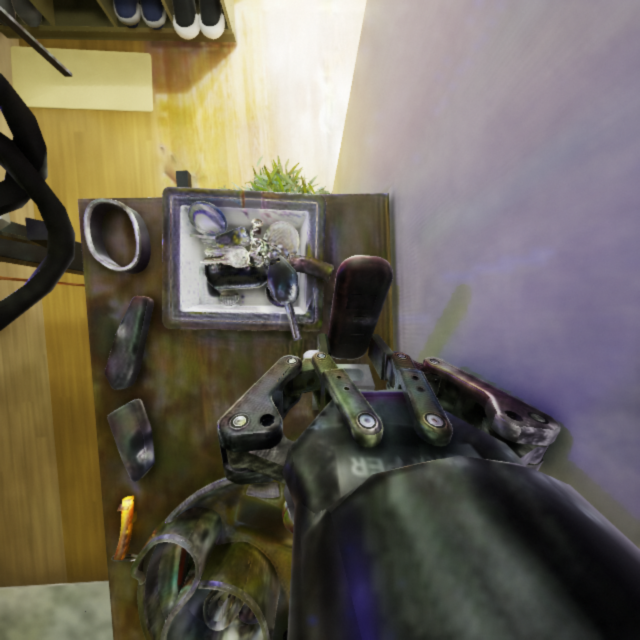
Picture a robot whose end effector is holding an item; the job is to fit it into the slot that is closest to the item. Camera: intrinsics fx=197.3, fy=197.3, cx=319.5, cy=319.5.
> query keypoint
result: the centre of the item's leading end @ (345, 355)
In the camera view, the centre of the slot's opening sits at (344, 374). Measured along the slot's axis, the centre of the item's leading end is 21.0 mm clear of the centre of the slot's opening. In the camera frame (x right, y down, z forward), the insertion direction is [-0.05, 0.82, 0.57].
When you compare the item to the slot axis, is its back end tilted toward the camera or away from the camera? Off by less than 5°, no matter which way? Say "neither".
Toward
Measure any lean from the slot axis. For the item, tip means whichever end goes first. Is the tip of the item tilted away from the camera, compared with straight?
Yes
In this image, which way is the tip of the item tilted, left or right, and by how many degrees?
Left, 2 degrees
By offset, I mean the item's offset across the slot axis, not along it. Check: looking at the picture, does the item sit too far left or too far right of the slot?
Too far left
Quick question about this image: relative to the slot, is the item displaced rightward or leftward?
It's displaced leftward.
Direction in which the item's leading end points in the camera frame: [-0.06, 0.73, 0.68]
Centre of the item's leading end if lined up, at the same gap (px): (347, 359)
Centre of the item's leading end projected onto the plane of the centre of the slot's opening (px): (342, 371)
